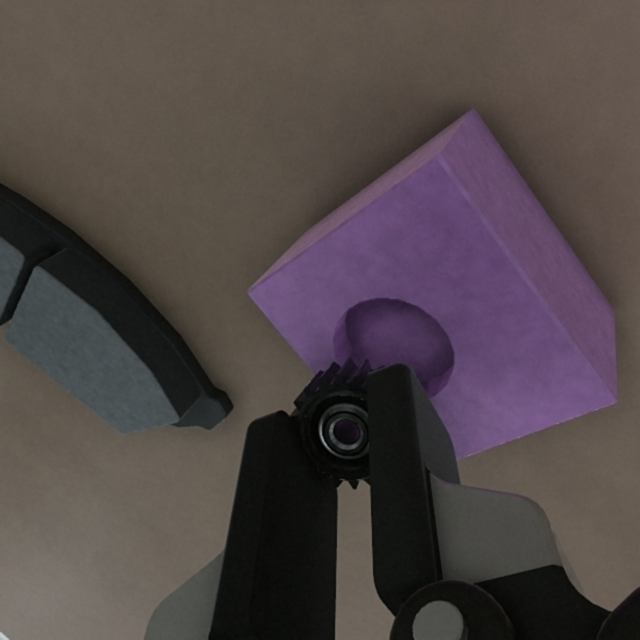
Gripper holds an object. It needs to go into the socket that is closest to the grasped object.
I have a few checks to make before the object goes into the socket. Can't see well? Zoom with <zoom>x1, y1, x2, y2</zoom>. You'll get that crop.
<zoom>180, 270, 510, 600</zoom>
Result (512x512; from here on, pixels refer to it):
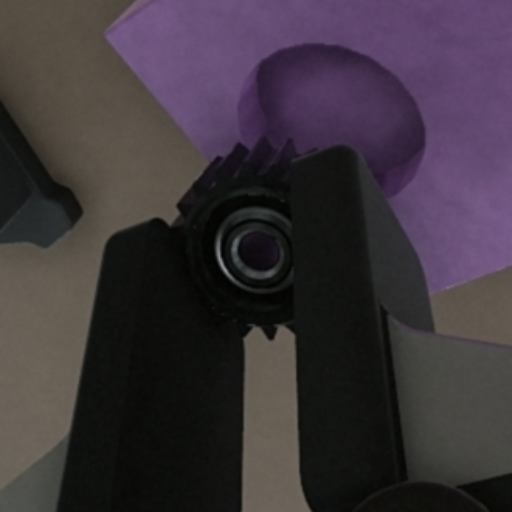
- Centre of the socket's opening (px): (328, 129)
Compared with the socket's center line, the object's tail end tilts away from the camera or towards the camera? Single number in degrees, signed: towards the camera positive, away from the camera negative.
+19
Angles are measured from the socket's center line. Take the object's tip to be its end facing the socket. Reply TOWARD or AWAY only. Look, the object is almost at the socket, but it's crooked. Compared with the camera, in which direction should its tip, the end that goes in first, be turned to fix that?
TOWARD
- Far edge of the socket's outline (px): (294, 194)
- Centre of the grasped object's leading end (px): (276, 217)
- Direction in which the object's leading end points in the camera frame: [0.24, -0.21, 0.95]
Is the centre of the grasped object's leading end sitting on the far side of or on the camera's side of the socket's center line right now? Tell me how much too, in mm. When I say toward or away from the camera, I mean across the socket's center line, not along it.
Far side, 10.9 mm
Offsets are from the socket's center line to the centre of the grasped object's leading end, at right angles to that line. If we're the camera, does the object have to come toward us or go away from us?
toward us
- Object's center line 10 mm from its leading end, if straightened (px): (247, 273)
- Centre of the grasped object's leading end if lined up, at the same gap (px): (315, 154)
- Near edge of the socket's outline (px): (366, 55)
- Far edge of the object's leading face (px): (241, 286)
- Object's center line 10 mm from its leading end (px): (259, 250)
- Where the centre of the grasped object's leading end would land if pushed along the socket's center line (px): (289, 191)
